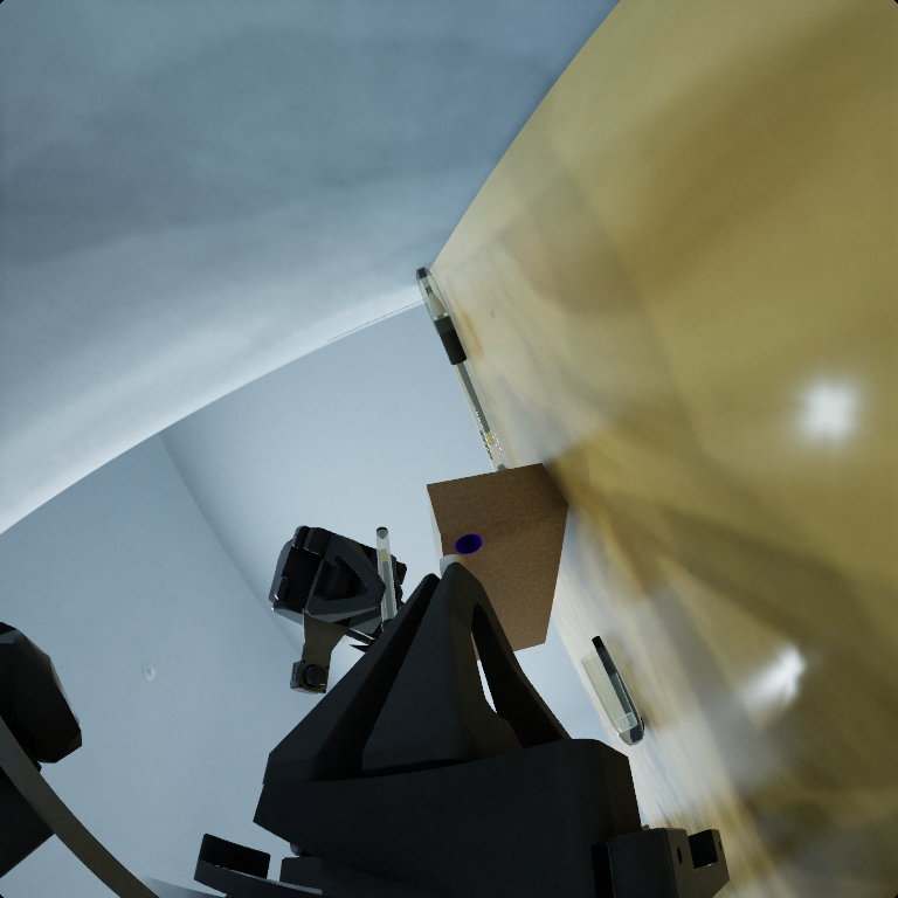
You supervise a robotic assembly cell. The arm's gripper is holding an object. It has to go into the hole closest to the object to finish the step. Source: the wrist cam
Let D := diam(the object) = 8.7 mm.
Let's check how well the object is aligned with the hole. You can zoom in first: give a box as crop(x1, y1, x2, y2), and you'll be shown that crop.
crop(400, 490, 520, 610)
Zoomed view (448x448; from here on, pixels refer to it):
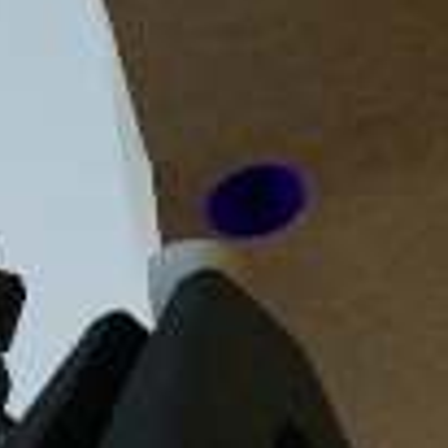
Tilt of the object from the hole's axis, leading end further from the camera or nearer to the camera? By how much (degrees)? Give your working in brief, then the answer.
If it were straight, the object would be seen about 50° from end-on
It's seen about 55° from end-on
Its tail end leans 55 - 50 = 5° further from the camera, so its leading end points nearer to the camera
Answer: nearer, 5°
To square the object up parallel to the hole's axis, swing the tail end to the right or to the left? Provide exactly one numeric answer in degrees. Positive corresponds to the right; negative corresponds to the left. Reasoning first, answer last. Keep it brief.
Leading end at (195, 268)
10 mm back along its center line: (199, 362)
If it were straight, that would be at (220, 353)
The difference has a component of 22.6 px to the left
At about 11.76 px/mm, that's 22.6 / 11.76 = 1.9 mm
Its tail end leans asin(1.9 / 10) = 11° that way, so its leading end points to the right
Answer: 11
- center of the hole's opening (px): (256, 202)
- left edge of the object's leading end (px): (147, 275)
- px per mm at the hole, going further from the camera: 7.3
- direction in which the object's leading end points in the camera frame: [-0.03, -0.64, 0.77]
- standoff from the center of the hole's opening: 4.8 mm
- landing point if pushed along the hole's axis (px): (184, 230)
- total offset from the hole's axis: 7.1 mm
